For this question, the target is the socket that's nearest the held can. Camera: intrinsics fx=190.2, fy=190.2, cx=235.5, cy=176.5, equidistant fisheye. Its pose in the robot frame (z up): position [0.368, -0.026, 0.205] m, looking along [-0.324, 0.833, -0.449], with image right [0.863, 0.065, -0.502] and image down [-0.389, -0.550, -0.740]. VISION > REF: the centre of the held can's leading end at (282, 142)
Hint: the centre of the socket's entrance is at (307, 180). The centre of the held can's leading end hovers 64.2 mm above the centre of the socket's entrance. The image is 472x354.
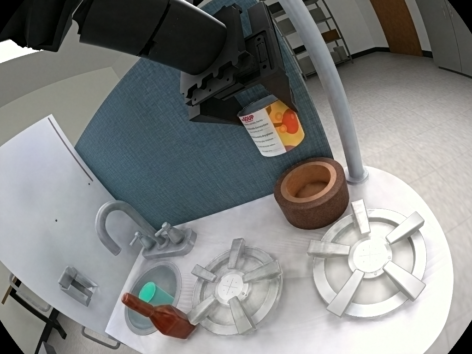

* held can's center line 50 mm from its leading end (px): (263, 106)
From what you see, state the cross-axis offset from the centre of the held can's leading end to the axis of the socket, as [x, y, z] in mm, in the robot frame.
[10.6, -5.8, 0.0]
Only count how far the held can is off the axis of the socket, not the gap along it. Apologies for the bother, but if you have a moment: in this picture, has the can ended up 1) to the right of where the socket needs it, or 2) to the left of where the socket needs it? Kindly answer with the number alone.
2
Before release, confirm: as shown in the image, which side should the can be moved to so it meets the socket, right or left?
Right
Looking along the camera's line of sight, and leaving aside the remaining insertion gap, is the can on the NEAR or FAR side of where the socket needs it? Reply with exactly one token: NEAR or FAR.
FAR
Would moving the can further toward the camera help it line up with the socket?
Yes
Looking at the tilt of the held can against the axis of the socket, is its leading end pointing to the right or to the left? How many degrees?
0°
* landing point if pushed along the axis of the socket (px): (299, 180)
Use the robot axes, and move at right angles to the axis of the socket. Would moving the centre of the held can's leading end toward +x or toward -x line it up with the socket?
+x
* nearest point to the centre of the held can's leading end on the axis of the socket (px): (290, 140)
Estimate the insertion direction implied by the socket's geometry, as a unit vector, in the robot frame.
[0.00, 0.00, -1.00]
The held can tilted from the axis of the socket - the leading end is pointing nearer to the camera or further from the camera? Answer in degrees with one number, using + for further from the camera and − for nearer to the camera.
-1
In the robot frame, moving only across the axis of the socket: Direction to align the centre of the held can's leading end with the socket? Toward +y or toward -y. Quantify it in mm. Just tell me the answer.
-y, 5.8 mm
